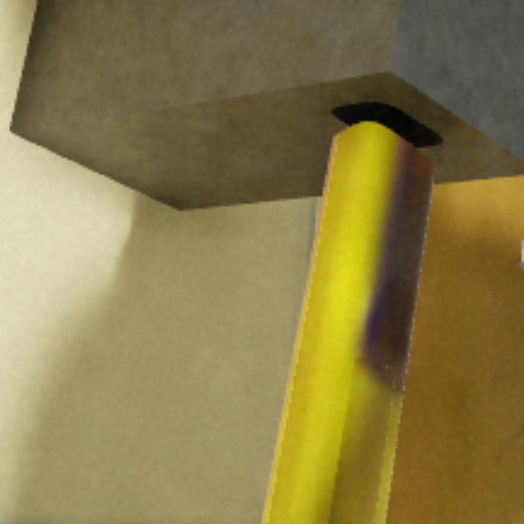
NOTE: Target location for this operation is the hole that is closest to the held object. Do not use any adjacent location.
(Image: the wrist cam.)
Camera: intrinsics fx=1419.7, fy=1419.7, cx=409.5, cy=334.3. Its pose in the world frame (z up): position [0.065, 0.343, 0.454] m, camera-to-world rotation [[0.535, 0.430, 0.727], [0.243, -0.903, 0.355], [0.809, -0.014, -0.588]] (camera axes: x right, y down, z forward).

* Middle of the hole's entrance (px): (388, 126)
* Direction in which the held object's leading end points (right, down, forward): [0.13, -0.88, 0.47]
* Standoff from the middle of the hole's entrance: 0.0031 m
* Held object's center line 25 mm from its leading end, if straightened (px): (358, 321)
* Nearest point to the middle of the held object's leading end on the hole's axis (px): (384, 148)
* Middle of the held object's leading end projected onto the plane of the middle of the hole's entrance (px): (390, 120)

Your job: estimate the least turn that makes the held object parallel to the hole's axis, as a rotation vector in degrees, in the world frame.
[9, 2, 12]

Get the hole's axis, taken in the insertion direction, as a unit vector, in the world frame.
[-0.18, 0.98, 0.00]

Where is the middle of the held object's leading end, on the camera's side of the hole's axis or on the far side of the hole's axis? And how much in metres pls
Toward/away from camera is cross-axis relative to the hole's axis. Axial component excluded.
0.0024 m to the camera's side

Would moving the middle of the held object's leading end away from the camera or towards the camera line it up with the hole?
Away

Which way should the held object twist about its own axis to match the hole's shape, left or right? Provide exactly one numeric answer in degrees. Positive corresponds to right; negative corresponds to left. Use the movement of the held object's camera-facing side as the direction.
11

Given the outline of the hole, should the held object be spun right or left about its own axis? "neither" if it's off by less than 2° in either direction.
Right

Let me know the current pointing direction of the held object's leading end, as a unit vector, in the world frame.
[0.03, 0.99, -0.16]

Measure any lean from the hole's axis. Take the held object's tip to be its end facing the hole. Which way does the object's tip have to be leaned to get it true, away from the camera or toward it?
Toward

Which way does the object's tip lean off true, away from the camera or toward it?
Away
